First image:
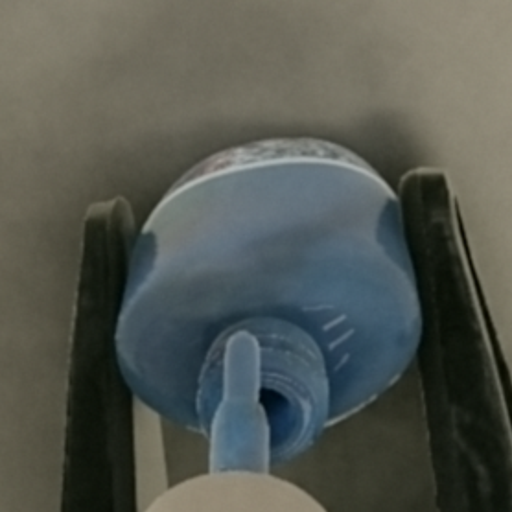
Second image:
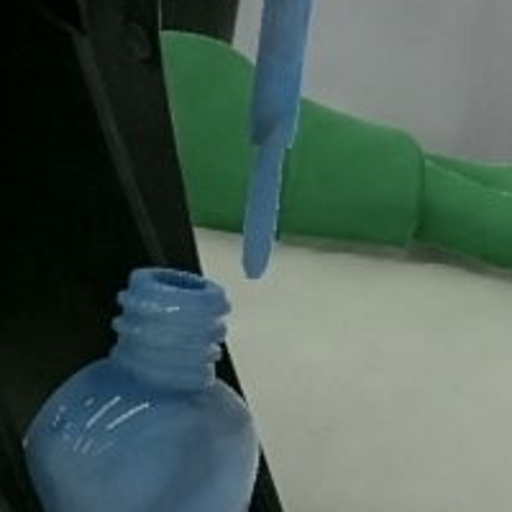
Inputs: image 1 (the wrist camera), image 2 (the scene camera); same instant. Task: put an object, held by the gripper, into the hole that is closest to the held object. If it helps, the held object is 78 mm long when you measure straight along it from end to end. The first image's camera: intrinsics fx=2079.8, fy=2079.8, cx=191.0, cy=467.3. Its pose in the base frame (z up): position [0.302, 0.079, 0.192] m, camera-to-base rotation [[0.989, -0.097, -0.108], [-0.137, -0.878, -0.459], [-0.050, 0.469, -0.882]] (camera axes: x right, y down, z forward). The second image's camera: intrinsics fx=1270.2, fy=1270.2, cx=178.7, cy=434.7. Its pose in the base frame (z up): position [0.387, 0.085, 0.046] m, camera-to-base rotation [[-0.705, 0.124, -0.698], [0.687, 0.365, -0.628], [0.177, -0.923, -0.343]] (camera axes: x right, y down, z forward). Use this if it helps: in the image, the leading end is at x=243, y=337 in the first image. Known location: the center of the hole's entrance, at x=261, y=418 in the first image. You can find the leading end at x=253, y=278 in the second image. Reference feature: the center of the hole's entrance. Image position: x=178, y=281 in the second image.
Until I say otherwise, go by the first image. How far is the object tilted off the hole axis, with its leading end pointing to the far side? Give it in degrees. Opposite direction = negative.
-6
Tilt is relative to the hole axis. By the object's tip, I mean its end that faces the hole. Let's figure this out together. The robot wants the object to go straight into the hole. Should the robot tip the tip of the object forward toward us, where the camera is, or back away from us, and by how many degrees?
Back away from us, 6 degrees.
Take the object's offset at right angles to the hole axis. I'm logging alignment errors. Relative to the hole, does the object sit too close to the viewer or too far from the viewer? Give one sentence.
It sits too close to the viewer.
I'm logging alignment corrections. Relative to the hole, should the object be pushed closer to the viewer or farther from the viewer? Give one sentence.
It should be pushed farther from the viewer.
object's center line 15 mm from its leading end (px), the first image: x=240, y=425
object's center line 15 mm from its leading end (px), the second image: x=271, y=131
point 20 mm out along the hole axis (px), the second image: x=212, y=96
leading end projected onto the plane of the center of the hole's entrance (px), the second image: x=247, y=308
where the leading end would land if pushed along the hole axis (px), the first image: x=244, y=323
